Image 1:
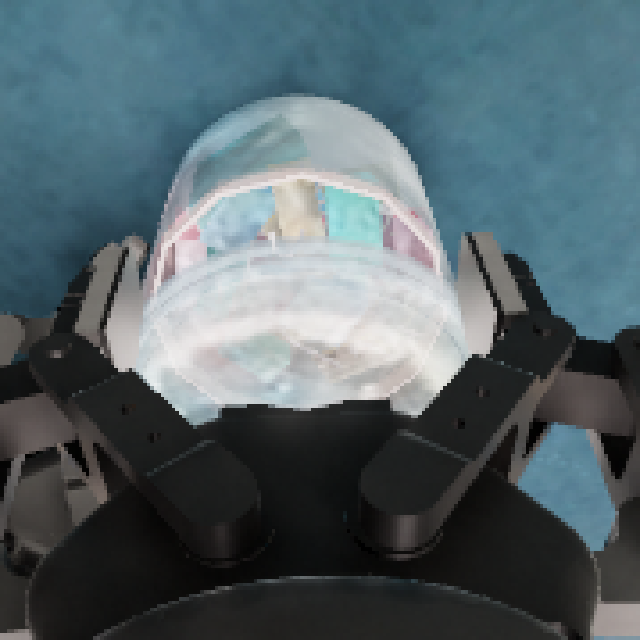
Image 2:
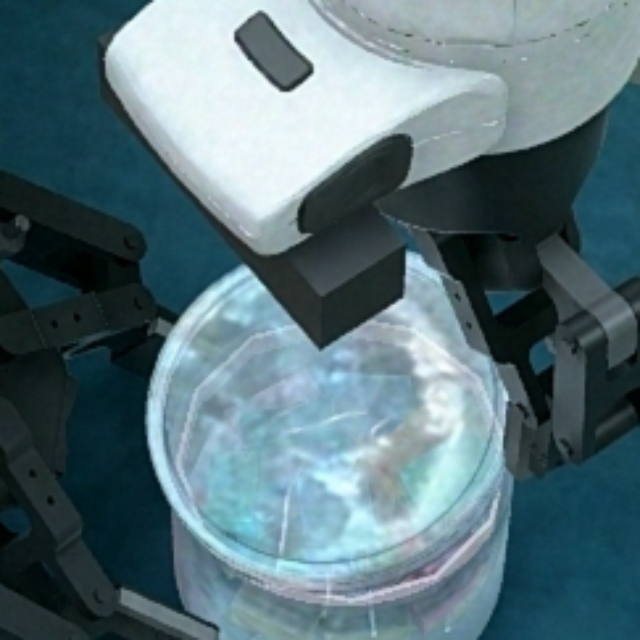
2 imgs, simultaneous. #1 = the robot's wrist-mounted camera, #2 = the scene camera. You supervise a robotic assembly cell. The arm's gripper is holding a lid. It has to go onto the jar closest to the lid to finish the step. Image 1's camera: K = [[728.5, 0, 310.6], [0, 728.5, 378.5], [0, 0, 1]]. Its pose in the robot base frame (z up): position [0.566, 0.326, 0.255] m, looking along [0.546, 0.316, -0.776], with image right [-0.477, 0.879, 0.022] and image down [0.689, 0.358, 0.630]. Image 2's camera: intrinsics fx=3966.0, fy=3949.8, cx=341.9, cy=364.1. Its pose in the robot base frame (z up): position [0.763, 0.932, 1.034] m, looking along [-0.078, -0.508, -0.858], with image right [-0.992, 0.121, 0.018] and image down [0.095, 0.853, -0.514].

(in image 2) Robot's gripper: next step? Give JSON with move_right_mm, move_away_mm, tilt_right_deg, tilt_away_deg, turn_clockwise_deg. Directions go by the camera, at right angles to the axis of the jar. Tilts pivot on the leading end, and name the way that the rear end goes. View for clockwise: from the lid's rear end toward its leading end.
{"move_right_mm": 2.3, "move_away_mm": 3.0, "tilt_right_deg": 8, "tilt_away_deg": 8, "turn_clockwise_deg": 0}
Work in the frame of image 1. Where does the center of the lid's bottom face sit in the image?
(303, 371)
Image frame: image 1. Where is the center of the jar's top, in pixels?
(299, 315)
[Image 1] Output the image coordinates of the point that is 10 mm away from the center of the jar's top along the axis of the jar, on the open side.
(299, 334)
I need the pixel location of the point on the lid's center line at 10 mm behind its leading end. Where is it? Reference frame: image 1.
(304, 398)
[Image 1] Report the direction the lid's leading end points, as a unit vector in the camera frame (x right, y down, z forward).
[-0.05, -0.77, 0.63]
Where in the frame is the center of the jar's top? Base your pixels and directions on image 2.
(342, 454)
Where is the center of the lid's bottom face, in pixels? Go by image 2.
(334, 421)
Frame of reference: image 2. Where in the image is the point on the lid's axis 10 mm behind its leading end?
(329, 408)
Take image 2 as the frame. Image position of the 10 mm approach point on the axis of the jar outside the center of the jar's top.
(342, 437)
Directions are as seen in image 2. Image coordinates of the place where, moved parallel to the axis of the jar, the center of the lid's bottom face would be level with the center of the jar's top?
(333, 463)
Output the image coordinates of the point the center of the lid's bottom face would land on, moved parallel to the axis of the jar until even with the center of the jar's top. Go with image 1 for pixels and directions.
(302, 325)
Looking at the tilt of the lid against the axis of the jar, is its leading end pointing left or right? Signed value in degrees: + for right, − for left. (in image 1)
-1
